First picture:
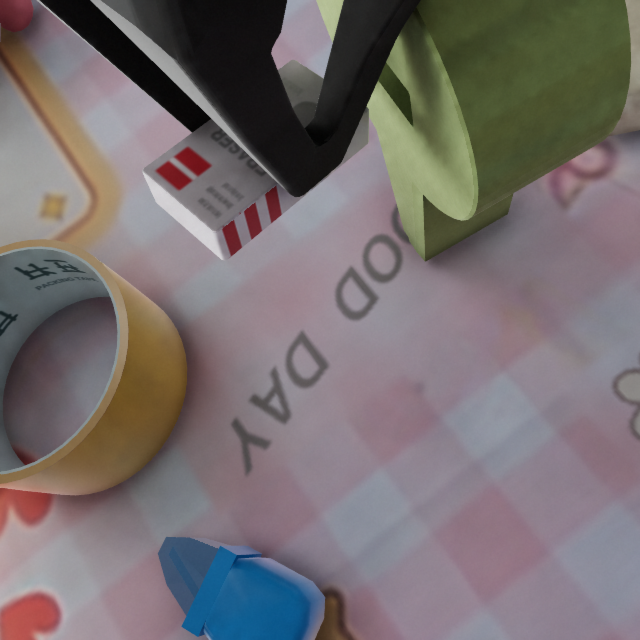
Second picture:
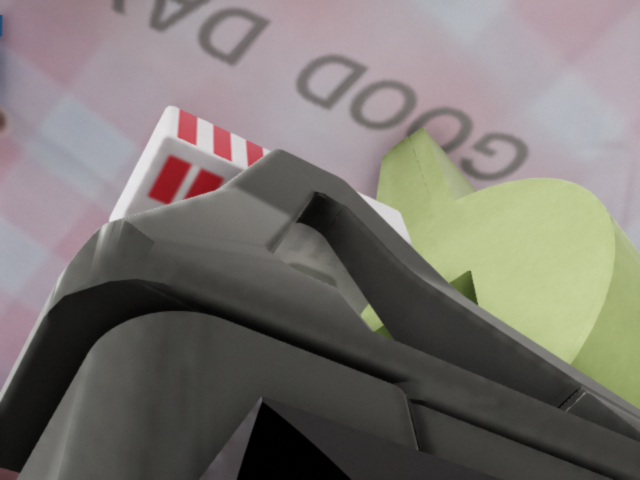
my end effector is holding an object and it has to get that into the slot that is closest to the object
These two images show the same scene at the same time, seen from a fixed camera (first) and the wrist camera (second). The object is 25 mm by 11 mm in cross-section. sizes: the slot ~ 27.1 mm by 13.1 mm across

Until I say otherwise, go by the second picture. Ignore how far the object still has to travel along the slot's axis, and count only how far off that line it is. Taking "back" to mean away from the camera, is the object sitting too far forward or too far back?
too far forward
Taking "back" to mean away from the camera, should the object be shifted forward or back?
back
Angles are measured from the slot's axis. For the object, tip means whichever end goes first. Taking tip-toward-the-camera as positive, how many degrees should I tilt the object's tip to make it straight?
5 degrees
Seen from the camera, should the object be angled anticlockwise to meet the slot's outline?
No
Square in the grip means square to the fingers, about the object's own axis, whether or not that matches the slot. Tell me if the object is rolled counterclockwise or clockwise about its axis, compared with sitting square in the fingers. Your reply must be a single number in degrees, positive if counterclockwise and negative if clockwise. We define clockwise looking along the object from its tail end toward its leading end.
+1
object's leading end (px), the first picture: [331, 99]
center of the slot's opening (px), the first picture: [382, 72]
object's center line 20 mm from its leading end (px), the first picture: [270, 147]
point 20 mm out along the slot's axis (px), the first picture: [309, 115]
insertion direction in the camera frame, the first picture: [0.87, -0.50, -0.02]
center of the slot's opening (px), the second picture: [415, 324]
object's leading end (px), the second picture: [370, 278]
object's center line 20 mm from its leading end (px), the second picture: [275, 239]
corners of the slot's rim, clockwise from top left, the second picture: [361, 339], [470, 269], [478, 307], [359, 380]
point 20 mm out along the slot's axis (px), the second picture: [348, 253]
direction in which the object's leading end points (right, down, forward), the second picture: [0.85, 0.36, 0.38]
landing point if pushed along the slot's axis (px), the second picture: [415, 326]
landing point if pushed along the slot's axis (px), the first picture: [382, 70]
